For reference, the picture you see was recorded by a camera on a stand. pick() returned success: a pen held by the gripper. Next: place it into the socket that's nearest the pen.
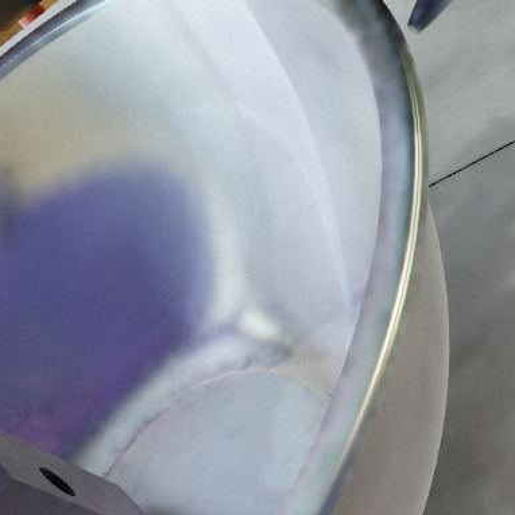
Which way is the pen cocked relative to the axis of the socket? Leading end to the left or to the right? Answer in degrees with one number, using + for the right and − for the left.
4
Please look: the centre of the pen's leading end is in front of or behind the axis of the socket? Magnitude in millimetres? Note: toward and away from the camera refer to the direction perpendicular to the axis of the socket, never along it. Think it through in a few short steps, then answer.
Leading end at x=412, y=29, socket at x=57, y=481
Gap along the axis ≈ 112.5 mm
Pushed straight in, it lands at x=48, y=479
Its miss has a component of 3.7 px toward the viewer
Scale that way ≈ 1.01 px/mm
Offset = 3.7 / 1.01 = 3.7 mm
=> in front, 3.7 mm
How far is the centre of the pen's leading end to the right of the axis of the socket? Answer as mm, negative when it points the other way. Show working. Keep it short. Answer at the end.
Leading end at x=412, y=29, socket at x=57, y=481
Gap along the axis ≈ 112.5 mm
Pushed straight in, it lands at x=48, y=479
Its miss has a component of 8.3 px to the left
Scale that way ≈ 4.95 px/mm
Offset = 8.3 / 4.95 = 1.7 mm
=> -1.7
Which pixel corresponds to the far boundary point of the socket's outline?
x=60, y=478
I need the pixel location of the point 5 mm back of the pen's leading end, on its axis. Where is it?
x=428, y=6
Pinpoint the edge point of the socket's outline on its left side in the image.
x=39, y=467
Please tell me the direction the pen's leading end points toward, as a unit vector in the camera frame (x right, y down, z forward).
[-0.57, 0.81, 0.14]
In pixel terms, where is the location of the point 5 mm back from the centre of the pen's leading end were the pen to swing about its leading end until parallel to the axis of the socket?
x=429, y=8
